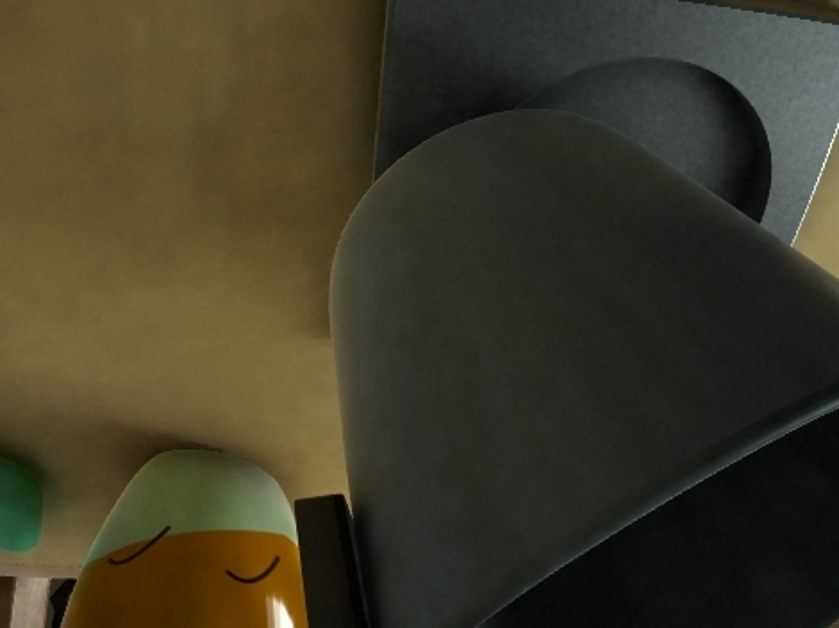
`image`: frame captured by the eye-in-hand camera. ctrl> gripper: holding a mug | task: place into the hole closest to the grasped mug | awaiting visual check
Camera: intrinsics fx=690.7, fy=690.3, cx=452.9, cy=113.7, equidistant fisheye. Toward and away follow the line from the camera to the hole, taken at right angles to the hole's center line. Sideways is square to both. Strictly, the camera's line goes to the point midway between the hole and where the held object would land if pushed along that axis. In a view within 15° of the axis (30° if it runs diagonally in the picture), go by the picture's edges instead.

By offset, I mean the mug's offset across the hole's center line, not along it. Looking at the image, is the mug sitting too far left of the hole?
Yes
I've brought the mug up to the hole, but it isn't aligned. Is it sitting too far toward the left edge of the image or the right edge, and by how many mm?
The left edge, 29.5 mm
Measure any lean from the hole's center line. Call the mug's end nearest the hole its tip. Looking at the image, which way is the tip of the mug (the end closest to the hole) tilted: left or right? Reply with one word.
left
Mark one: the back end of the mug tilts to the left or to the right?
right
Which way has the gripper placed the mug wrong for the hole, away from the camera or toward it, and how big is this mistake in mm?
Toward the camera, 13.3 mm.
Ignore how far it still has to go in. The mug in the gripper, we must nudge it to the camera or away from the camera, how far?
Away from the camera, 13.3 mm.
